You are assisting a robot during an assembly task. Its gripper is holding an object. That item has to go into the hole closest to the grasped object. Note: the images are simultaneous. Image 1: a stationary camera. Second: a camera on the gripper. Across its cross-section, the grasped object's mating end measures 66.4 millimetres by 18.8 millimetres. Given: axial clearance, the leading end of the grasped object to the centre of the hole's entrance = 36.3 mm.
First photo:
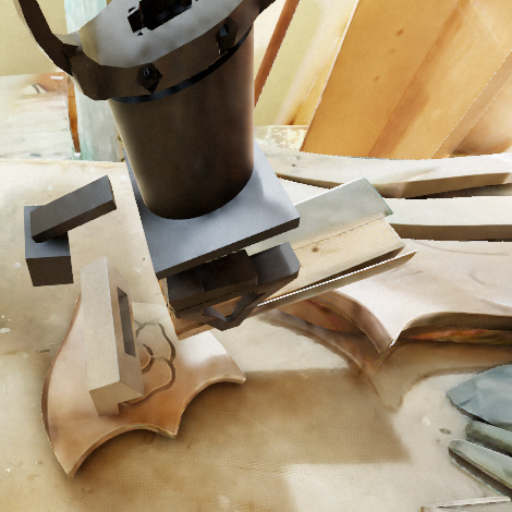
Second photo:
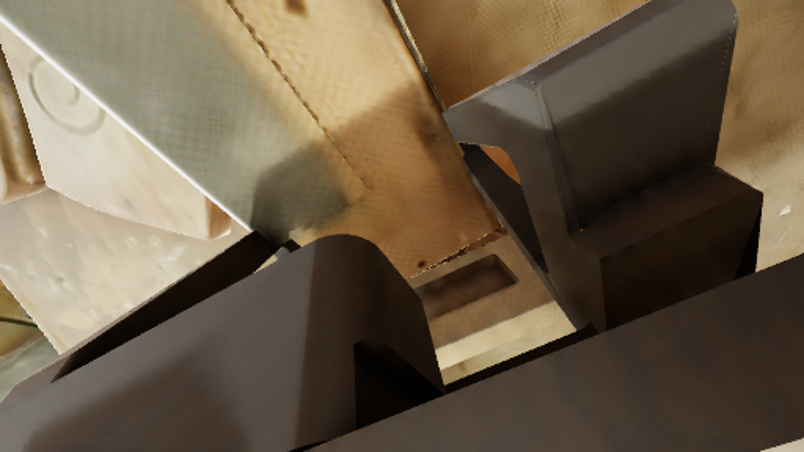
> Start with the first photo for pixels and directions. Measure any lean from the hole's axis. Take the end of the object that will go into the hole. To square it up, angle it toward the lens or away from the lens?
Away from the lens
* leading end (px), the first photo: [166, 304]
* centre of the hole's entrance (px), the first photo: [126, 321]
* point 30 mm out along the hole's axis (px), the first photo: [158, 308]
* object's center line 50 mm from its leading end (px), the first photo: [228, 280]
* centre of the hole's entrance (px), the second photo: [447, 292]
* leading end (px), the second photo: [422, 255]
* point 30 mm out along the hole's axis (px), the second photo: [428, 262]
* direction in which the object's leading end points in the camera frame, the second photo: [0.51, 0.65, 0.56]
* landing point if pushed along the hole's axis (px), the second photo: [446, 292]
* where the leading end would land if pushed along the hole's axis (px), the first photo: [126, 320]
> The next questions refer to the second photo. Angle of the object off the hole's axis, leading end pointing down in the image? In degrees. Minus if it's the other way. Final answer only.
8
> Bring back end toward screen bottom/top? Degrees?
Toward screen bottom, 8°
